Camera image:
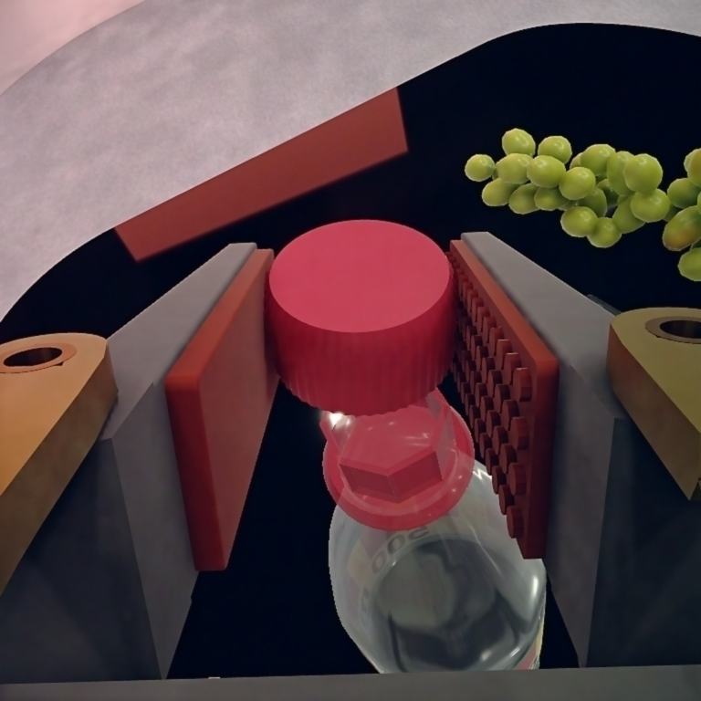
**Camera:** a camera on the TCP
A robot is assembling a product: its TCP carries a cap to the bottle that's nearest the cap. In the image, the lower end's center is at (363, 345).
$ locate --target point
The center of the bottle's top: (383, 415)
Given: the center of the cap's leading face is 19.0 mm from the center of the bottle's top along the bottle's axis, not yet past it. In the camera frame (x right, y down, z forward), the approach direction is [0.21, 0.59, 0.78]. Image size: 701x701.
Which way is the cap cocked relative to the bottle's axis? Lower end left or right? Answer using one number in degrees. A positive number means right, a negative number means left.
-11
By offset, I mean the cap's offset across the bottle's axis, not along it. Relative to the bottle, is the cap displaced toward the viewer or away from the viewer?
Away from the viewer
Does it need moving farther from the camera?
No.
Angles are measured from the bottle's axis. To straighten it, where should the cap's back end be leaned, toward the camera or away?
It should be leaned toward the camera.
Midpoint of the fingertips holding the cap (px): (361, 307)
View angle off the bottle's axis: 32 deg
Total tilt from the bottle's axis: 12 deg
